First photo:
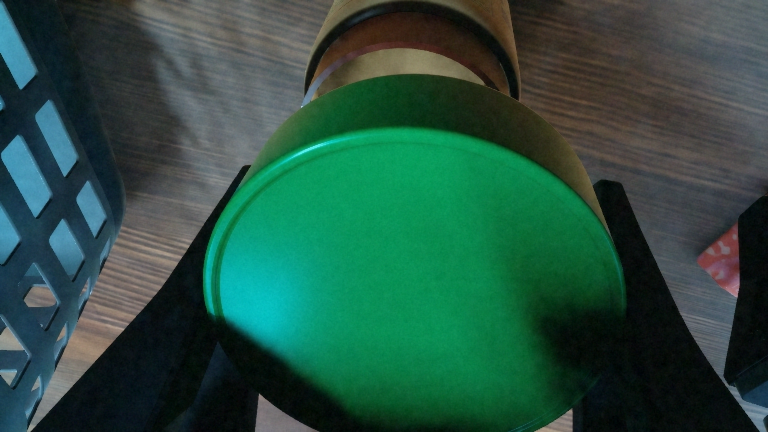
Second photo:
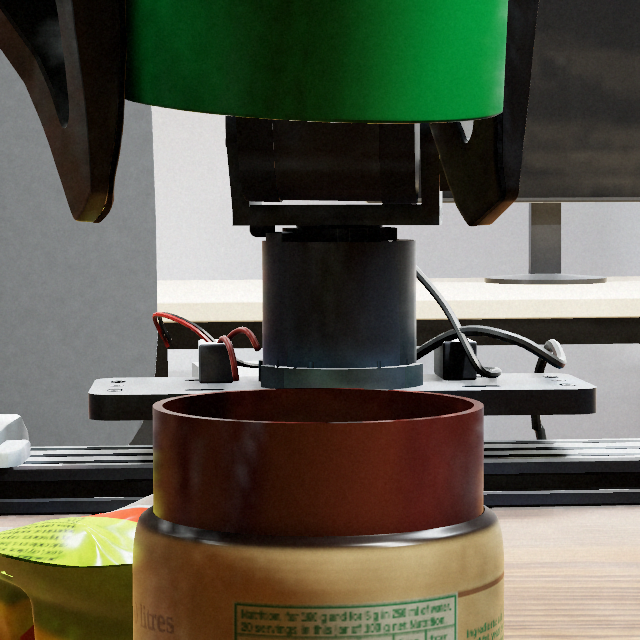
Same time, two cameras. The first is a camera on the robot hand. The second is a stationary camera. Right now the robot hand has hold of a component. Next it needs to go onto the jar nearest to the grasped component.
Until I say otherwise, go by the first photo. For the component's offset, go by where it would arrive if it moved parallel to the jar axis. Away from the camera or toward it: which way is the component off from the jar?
toward
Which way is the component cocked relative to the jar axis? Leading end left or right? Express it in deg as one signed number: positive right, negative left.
+1
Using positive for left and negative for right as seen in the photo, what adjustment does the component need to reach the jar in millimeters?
+5 mm
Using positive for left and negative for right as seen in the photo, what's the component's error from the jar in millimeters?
-5 mm
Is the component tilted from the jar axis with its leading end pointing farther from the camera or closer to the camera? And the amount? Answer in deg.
Farther, 9 deg
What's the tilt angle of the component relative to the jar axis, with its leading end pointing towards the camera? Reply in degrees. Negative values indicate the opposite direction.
-9
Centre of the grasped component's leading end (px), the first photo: (414, 246)
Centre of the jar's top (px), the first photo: (403, 144)
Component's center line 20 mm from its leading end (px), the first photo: (406, 319)
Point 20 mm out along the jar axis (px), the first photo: (397, 189)
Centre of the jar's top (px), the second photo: (318, 403)
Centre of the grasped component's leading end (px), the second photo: (308, 100)
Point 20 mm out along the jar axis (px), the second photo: (318, 291)
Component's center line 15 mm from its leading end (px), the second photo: (312, 10)
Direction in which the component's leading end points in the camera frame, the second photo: [-0.05, 0.98, 0.21]
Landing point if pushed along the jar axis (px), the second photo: (309, 412)
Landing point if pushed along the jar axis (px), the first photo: (427, 103)
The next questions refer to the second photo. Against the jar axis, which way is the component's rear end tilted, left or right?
Right
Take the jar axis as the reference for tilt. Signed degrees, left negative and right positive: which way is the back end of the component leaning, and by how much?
+3°
